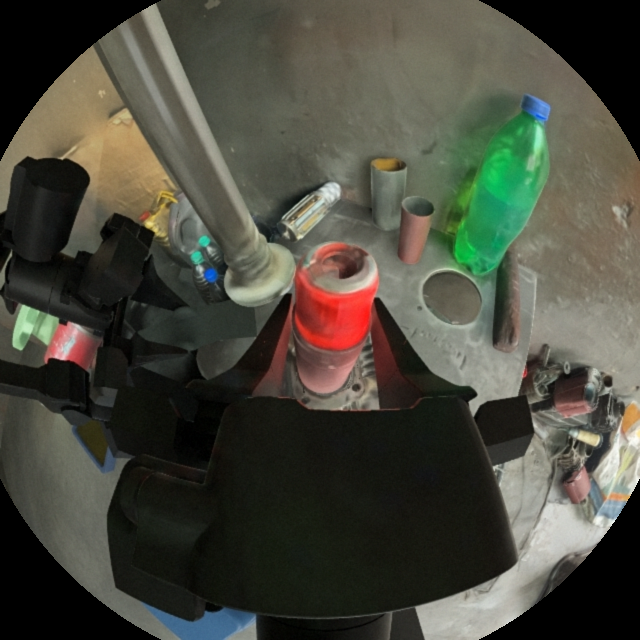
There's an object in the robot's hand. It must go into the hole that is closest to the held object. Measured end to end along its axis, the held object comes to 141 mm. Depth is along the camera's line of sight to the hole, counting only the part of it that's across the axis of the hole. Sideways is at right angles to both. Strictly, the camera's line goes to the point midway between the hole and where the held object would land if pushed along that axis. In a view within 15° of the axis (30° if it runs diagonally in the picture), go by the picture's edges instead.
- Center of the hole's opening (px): (325, 371)
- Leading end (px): (323, 369)
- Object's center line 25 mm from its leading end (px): (325, 359)
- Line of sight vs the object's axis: 18.7 deg
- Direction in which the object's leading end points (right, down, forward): [-0.04, 0.50, 0.87]

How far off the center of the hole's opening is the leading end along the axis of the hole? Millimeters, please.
Hard to tell from this far: probably 5 to 30 mm. A closer look would settle it.
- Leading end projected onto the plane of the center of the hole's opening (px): (325, 372)
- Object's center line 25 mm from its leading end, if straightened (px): (319, 361)

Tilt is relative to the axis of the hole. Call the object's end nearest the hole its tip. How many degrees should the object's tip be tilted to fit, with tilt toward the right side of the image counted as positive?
11.9°

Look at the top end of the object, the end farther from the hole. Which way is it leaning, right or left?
Right
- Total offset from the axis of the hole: 1 mm
